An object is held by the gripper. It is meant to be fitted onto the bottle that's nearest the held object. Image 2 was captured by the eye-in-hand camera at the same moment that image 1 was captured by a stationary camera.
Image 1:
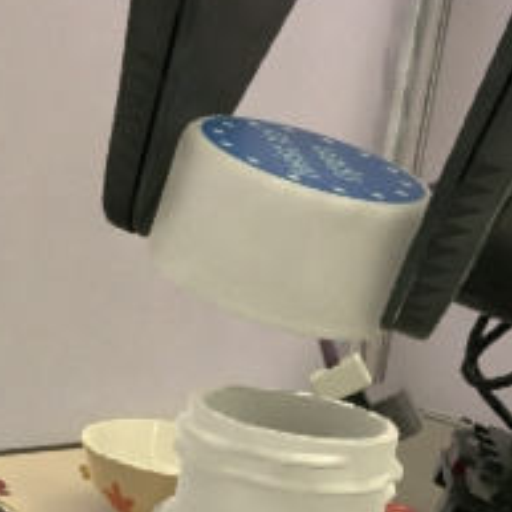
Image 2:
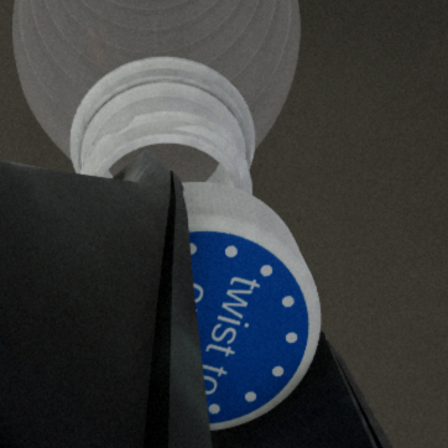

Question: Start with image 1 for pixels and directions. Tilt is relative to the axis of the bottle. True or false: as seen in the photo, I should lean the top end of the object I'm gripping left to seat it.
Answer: True

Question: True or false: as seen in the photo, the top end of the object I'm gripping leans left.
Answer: False

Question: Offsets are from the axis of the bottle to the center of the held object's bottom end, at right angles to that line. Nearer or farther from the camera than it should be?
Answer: farther

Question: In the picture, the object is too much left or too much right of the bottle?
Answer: Too much left

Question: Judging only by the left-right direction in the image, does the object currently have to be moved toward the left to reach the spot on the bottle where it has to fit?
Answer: No

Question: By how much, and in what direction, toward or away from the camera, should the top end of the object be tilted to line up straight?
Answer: 12.1° away from the camera

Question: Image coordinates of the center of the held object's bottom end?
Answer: (268, 279)

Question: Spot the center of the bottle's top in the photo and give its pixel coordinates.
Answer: (293, 410)

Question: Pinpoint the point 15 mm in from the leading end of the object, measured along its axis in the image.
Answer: (310, 161)

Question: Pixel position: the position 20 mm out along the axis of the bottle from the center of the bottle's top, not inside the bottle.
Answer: (319, 245)

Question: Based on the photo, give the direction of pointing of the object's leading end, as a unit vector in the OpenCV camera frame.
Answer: [-0.23, 0.87, 0.43]

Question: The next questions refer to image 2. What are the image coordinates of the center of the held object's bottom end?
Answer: (195, 285)

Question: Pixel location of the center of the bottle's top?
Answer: (165, 207)

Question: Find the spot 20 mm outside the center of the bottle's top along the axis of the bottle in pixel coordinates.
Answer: (172, 286)

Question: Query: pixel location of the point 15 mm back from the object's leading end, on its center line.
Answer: (202, 330)

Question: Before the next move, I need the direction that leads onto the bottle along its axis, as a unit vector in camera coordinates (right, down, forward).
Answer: [-0.02, -0.59, 0.81]

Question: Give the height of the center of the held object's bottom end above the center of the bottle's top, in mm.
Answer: 15.1 mm

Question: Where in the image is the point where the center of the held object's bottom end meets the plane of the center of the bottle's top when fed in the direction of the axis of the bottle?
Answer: (188, 227)

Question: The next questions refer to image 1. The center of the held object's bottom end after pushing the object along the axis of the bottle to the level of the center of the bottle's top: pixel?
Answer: (250, 401)

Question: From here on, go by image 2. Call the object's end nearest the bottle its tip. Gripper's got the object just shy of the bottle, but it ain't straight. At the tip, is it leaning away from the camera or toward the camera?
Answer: Away

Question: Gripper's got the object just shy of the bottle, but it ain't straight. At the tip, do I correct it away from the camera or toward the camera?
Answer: Toward
